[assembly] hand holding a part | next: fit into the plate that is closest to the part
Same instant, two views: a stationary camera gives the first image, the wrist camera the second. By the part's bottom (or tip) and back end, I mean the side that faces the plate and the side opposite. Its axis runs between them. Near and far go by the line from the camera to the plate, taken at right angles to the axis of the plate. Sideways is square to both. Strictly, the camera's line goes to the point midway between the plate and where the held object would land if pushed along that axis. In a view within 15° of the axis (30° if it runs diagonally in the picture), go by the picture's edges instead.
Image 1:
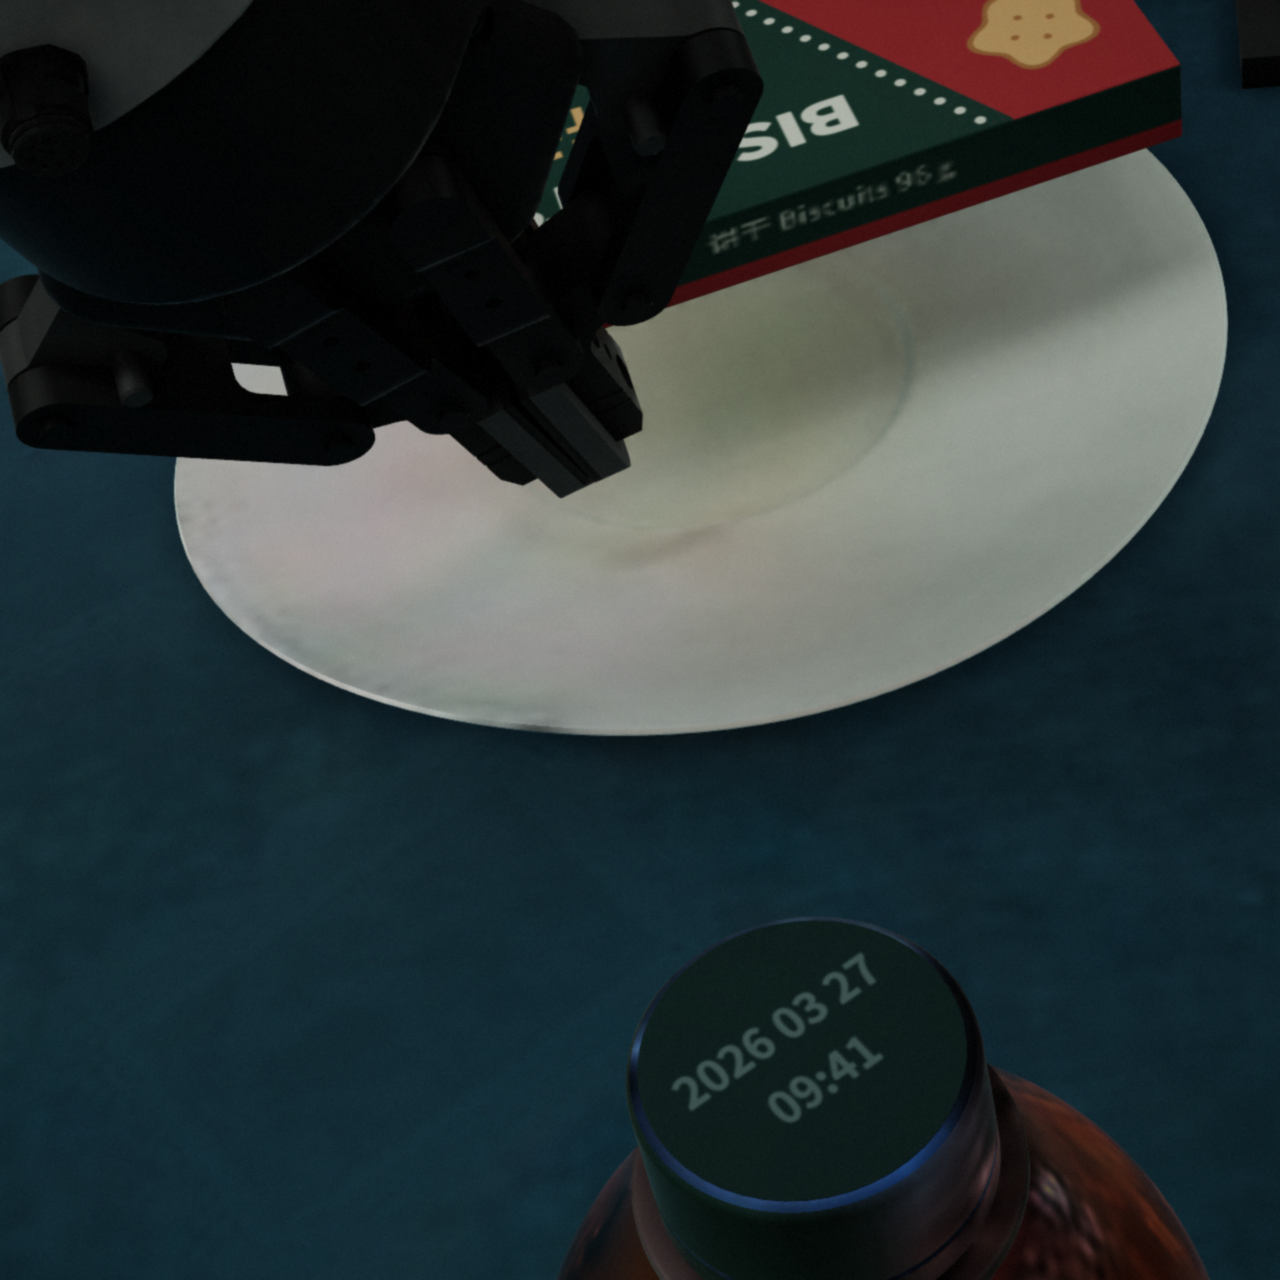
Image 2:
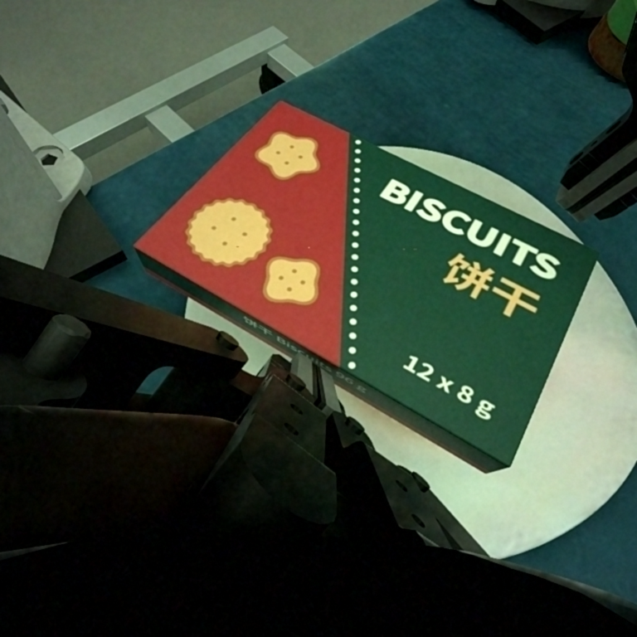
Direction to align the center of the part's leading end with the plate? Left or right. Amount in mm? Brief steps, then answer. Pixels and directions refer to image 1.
Bottom at x=765, y=122, plate at x=681, y=341
Gap along the axis ≈ 35.4 mm
Pushed straight in, it lands at x=789, y=259
Its miss has a component of 121.6 px right
Scale that way ≈ 4.83 px/mm
Offset = 121.6 / 4.83 = 25.2 mm
So: 25.2 mm left

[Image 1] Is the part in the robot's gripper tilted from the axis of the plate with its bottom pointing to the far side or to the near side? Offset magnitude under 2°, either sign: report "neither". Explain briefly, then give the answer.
If it were straight, the part would be seen about 54° from end-on
It's seen about 54° from end-on
Its back end leans 54 - 54 = 0°
So: neither

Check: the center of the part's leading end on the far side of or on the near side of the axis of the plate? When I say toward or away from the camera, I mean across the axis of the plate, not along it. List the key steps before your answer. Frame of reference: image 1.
Image 1: bottom at x=765, y=122, plate at x=681, y=341
Image 2: bottom at x=370, y=273, plate at x=422, y=318
Let g be the gap along the axis, d the offset away from image 1's camera, and s the offset to the right in image 1
s ≈ 25.2 mm
In image 1 it looks 38.9 mm out along the axis: 0.77 g + 0.64 d - 0.02 s = 38.9
In image 2 it looks 3.3 mm out along the axis: 0.51 g - 0.86 d + 0.06 s = 3.3
Solving: g = 35.4 mm, d = 18.9 mm
So: far side

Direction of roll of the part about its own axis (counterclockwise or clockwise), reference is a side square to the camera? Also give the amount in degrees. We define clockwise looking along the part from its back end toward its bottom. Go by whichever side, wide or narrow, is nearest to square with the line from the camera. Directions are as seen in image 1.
12° counterclockwise
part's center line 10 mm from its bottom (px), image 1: x=758, y=81
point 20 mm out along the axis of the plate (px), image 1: x=664, y=265
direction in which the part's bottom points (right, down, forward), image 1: [0.17, 0.67, 0.73]
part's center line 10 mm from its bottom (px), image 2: x=375, y=259
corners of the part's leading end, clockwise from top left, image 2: x=281, y=126, x=572, y=274, x=495, y=480, x=145, y=272
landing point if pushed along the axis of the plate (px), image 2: x=355, y=312
